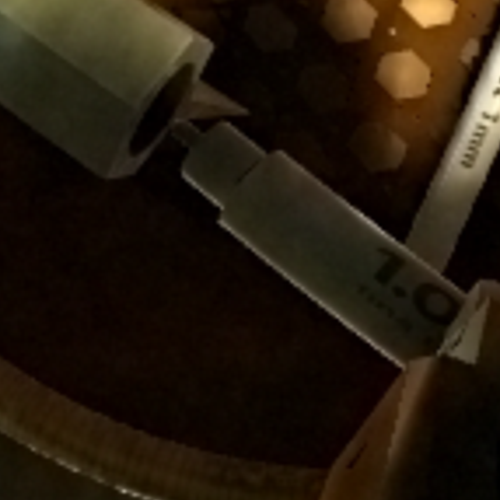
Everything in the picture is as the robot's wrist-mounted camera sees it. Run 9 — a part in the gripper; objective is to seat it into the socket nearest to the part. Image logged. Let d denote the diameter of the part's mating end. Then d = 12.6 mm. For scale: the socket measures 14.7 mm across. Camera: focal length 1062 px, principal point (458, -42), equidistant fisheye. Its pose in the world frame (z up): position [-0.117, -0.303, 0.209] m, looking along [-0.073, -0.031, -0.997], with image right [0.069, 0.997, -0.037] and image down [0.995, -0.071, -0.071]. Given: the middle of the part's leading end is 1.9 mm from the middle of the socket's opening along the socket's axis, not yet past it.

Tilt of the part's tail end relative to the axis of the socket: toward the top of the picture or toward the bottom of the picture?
down
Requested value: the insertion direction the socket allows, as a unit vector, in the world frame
[-0.59, -0.81, 0.00]
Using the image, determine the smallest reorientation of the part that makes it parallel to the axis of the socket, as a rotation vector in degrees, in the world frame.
[-7, 5, 5]
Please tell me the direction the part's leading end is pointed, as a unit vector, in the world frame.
[-0.64, -0.75, -0.15]
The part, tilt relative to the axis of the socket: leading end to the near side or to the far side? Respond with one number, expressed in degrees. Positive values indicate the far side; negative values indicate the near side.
8
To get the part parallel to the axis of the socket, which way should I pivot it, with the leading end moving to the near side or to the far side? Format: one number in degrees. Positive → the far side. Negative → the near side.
-8
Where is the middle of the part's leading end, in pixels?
(175, 123)
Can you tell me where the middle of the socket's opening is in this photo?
(161, 110)
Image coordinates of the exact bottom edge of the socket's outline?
(130, 157)
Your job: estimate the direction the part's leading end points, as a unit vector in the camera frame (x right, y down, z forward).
[-0.79, -0.58, 0.22]
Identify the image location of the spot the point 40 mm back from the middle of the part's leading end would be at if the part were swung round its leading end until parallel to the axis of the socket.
(434, 291)
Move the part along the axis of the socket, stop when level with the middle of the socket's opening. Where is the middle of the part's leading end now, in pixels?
(163, 115)
